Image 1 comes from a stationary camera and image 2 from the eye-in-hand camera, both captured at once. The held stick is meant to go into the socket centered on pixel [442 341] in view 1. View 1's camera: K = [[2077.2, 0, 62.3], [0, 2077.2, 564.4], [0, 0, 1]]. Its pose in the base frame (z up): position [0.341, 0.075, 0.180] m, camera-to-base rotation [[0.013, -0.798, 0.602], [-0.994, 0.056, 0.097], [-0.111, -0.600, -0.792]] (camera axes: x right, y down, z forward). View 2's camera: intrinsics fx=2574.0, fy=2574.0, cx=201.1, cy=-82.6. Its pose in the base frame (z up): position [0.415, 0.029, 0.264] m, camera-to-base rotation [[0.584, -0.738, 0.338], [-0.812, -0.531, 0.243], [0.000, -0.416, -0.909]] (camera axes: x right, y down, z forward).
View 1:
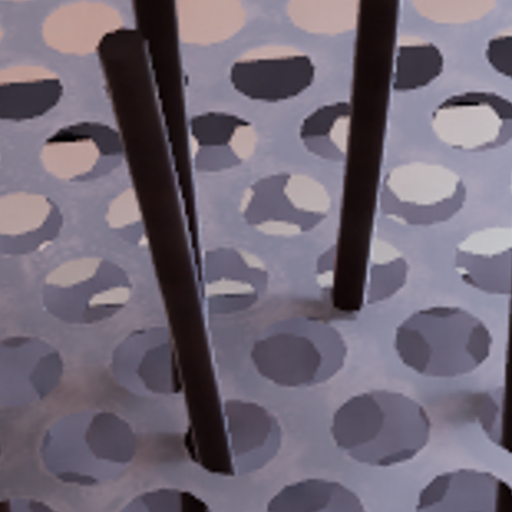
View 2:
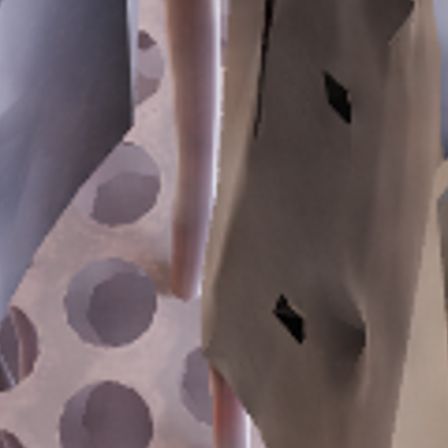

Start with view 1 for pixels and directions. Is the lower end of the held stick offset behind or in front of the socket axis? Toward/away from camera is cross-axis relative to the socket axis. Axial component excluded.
behind

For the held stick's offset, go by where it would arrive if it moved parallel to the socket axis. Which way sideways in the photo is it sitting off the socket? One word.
left

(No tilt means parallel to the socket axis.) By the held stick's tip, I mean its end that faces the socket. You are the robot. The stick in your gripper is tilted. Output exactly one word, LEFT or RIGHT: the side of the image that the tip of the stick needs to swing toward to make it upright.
RIGHT

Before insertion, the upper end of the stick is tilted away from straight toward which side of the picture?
Right

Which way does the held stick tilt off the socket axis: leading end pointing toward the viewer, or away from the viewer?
away
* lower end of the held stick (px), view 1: [348, 300]
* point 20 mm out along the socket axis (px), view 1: [451, 161]
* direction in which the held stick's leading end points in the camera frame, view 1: [0.08, 0.56, 0.82]
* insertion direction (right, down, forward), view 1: [0.11, 0.60, 0.79]
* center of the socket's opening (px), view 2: [225, 382]
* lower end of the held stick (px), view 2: [186, 285]
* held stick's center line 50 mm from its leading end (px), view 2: [177, 115]
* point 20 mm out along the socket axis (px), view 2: [227, 317]
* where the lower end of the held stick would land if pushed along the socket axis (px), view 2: [186, 287]
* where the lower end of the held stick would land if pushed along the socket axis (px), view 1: [348, 306]

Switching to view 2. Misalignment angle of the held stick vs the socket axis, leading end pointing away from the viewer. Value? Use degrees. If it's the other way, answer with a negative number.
3

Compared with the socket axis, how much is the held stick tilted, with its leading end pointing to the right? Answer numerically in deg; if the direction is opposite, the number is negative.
0
